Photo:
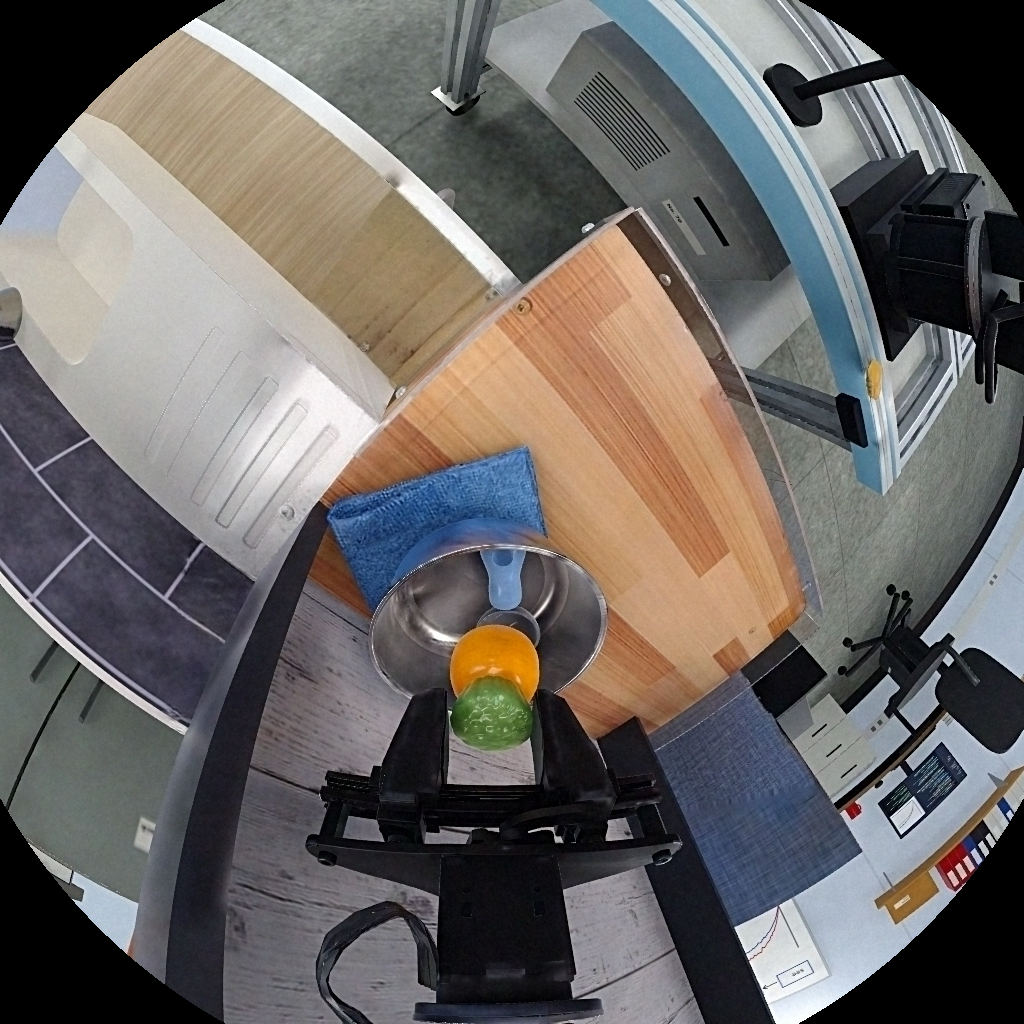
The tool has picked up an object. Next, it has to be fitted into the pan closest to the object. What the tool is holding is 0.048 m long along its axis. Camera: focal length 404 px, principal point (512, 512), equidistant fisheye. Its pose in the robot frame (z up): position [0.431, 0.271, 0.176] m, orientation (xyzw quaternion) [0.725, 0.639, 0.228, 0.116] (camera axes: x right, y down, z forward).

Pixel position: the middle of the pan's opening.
(493, 647)
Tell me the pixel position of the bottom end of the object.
(495, 654)
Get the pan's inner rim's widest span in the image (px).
230 px
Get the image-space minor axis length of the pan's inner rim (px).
159 px
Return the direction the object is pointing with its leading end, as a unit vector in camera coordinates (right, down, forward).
[-0.02, -0.30, 0.95]
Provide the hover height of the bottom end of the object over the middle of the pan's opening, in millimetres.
5.9 mm
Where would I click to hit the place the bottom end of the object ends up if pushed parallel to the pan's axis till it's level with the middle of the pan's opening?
(493, 645)
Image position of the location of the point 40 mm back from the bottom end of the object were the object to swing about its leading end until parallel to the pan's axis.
(510, 726)
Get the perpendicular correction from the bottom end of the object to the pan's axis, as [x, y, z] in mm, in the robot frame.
[1.0, 0.0, 0.0]
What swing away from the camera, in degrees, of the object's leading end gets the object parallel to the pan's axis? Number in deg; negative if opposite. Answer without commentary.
-11
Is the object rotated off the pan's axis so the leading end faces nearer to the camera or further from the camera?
Further
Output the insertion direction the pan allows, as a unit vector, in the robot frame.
[0.00, 0.00, -1.00]
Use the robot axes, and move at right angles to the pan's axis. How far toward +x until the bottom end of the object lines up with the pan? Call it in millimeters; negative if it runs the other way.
1.0
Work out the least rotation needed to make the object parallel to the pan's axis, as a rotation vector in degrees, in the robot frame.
[-8, 11, 0]
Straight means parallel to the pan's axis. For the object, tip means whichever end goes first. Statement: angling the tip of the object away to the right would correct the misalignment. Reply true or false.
false
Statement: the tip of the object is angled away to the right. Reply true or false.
true
